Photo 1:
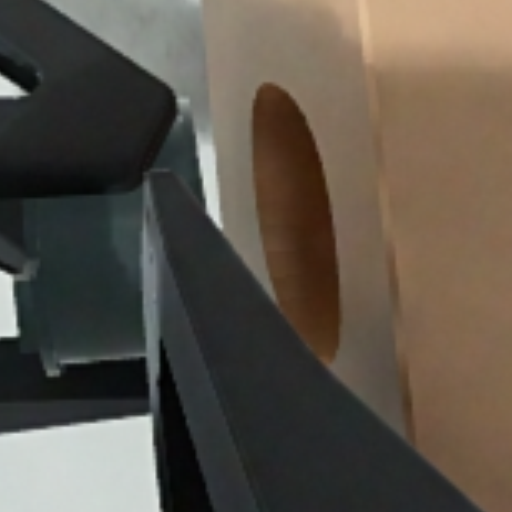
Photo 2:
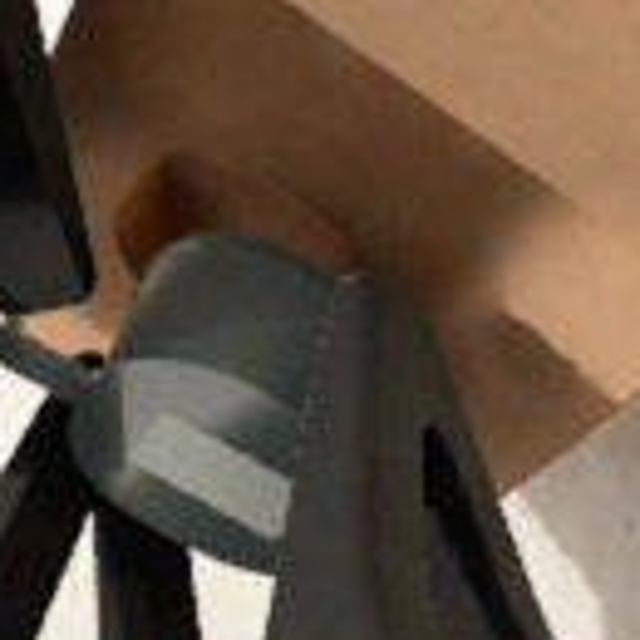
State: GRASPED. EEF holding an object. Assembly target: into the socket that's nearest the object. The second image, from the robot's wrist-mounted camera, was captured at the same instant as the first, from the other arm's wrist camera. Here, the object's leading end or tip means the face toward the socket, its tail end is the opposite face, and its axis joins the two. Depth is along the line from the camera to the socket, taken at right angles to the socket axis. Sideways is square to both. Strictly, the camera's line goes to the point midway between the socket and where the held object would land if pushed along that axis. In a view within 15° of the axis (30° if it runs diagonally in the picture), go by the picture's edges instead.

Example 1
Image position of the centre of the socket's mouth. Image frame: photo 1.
(289, 213)
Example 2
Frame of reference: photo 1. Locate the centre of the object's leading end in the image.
(207, 219)
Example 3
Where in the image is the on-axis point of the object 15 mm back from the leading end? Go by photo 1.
(85, 231)
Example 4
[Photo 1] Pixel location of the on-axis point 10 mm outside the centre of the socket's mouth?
(203, 220)
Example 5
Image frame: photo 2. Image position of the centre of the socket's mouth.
(239, 268)
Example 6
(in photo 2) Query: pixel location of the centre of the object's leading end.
(271, 341)
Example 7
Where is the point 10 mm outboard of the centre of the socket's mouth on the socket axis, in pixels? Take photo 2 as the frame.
(203, 320)
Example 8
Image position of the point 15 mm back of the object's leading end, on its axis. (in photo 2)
(235, 438)
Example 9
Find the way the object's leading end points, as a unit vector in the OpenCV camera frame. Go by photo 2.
[0.29, -0.64, 0.71]
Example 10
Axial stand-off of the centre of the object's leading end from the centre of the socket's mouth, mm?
8.2 mm
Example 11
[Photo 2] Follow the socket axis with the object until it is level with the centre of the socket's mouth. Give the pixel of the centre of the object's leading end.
(299, 298)
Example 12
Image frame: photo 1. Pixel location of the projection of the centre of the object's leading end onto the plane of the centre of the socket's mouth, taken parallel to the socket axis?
(273, 214)
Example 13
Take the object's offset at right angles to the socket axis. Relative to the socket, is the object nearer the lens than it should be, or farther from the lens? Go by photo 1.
Farther
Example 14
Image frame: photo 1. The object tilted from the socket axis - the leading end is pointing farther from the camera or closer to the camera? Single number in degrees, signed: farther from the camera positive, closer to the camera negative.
-9
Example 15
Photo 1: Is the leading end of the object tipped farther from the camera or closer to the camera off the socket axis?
Closer
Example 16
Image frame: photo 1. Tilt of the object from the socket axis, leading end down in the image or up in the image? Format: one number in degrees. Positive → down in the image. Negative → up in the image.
-1
